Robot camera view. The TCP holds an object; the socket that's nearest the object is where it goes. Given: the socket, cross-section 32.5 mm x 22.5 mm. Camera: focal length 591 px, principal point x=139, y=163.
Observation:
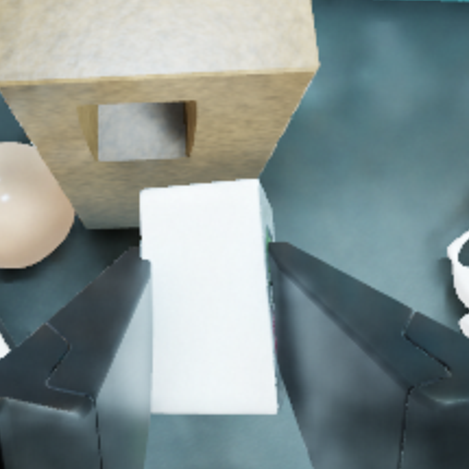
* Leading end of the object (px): x=212, y=199
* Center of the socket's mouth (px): x=139, y=135
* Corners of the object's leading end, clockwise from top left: x=138, y=187, x=257, y=176, x=271, y=208, x=178, y=216
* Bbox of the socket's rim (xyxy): [73, 100, 199, 161]
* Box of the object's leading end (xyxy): [138, 176, 271, 216]
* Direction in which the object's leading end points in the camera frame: [-0.03, -0.97, 0.26]
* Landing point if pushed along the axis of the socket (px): x=206, y=126
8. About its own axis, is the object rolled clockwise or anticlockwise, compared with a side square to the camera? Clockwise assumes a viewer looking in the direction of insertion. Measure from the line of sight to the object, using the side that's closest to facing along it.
Anticlockwise
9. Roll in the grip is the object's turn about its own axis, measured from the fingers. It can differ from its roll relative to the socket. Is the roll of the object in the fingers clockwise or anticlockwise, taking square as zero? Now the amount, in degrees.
Anticlockwise, 13 degrees
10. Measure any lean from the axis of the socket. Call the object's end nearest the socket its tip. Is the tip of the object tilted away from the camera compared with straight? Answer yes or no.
no
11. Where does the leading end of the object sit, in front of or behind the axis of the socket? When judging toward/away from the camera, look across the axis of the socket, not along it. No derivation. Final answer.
In front
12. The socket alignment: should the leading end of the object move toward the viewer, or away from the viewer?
Away
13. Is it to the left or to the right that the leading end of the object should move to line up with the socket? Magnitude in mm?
Left, 14 mm
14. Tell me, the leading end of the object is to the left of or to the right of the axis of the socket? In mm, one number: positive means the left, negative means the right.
-14
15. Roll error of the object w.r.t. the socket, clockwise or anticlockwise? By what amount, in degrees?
Anticlockwise, 14 degrees
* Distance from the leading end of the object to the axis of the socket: 14 mm
